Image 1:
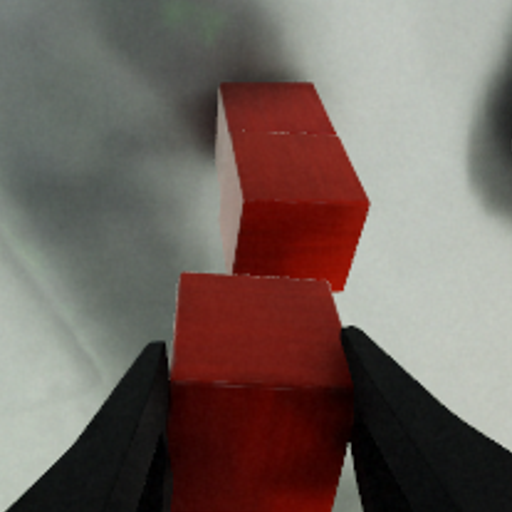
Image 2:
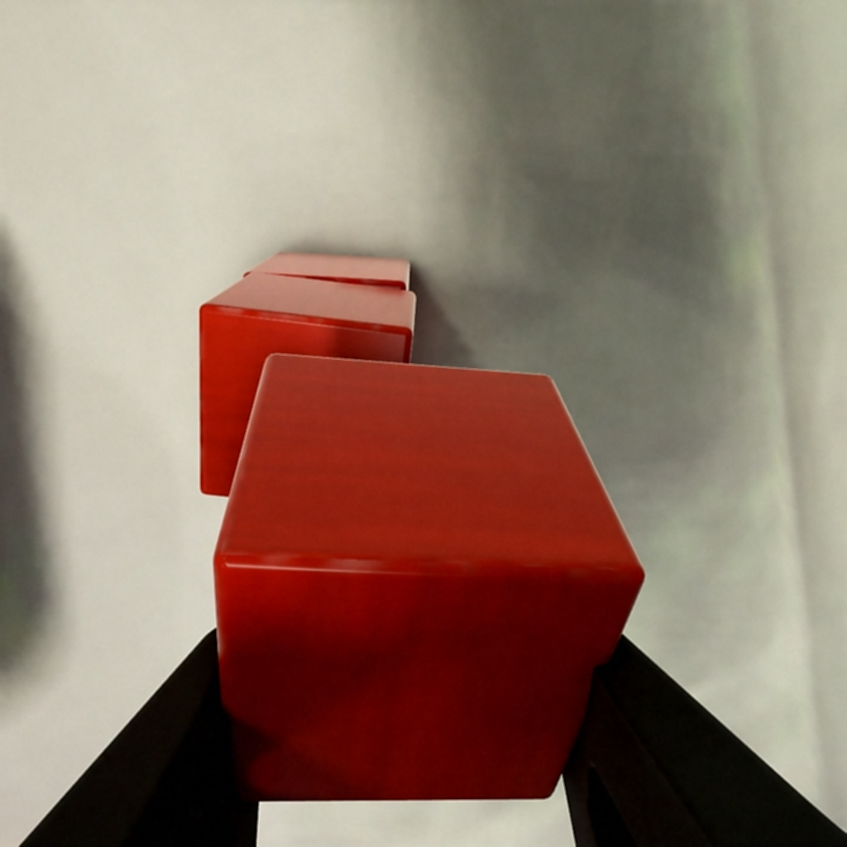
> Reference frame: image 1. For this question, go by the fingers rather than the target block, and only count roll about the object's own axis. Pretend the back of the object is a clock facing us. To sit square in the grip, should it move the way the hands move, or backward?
It should move backward, 9°.
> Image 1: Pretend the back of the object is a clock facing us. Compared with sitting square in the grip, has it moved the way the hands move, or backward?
It has moved the way the hands move, 9°.
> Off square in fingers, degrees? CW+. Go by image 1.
+9°
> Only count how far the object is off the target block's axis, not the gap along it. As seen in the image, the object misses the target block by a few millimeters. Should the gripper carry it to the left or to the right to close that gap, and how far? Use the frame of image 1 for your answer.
To the right, 16 mm
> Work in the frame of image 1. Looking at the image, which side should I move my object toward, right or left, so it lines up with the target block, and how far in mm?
Right, 16 mm
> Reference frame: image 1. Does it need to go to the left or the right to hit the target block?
right
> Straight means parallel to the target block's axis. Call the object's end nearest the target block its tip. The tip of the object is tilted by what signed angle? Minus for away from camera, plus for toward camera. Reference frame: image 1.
-12°
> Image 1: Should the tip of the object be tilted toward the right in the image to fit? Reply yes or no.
no
